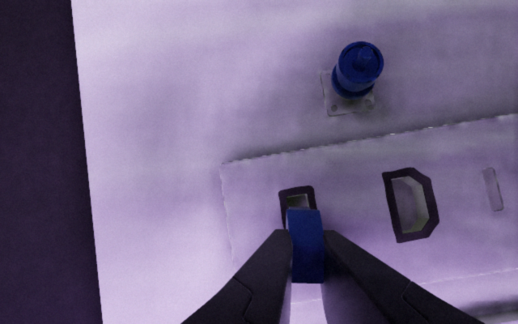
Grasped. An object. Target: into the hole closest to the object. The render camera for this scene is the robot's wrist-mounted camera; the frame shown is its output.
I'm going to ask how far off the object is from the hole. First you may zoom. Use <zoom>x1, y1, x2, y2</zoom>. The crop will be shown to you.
<zoom>220, 150, 350, 280</zoom>
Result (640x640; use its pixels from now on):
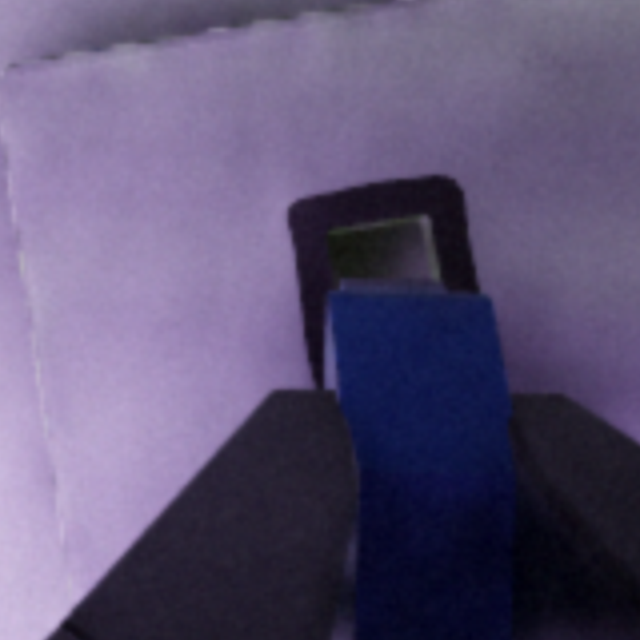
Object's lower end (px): [388, 418]
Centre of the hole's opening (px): [401, 361]
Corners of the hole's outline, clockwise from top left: [323, 229], [430, 211], [482, 496], [372, 513]
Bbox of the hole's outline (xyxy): [323, 211, 482, 513]
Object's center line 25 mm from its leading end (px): [431, 558]
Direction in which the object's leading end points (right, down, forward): [0.01, -0.10, 0.99]
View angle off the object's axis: 17.3°
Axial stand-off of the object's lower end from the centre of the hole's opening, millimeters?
Can't tell exactly when looking along the axis: probably 2 to 16 mm. A side view would settle it.
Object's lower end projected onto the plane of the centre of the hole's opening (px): [385, 414]
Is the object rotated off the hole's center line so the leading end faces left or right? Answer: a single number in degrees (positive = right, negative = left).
-2.6
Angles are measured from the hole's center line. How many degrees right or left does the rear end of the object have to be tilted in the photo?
2.6° left.
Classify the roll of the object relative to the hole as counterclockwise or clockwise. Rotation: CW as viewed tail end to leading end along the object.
Clockwise
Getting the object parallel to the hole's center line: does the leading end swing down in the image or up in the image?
Down
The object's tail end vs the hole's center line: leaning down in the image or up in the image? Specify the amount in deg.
Down, 13.6°
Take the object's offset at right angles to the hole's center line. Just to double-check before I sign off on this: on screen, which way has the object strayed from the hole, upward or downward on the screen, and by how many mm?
Downward, 4 mm
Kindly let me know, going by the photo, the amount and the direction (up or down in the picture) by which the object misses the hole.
Down, 4 mm
